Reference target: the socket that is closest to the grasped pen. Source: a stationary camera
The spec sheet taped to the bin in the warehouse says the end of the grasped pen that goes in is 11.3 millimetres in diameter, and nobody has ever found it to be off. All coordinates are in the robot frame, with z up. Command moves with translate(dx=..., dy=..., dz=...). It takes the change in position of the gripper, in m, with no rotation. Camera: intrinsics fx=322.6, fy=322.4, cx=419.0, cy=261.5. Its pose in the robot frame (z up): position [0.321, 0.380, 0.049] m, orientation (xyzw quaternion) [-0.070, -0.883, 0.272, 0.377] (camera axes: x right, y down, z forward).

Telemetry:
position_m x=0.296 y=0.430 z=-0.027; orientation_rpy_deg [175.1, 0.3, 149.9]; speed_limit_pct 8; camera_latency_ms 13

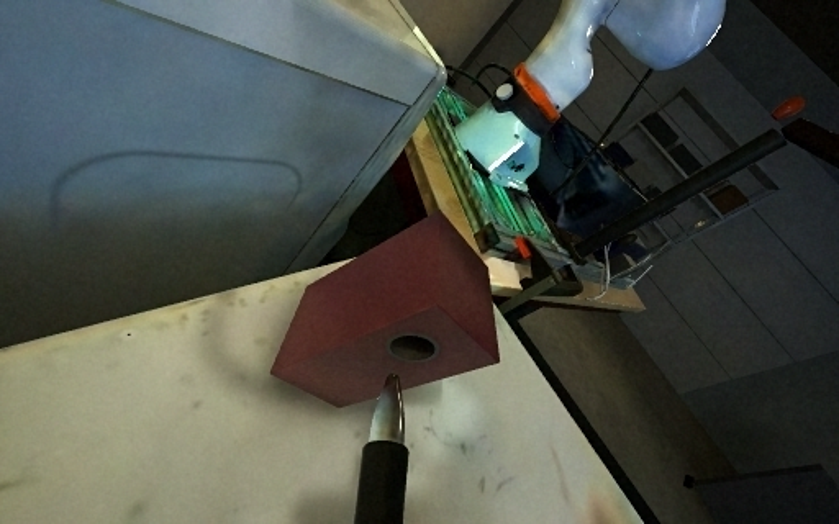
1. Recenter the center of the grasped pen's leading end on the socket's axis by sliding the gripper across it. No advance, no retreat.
translate(dx=-0.003, dy=0.001, dz=0.004)
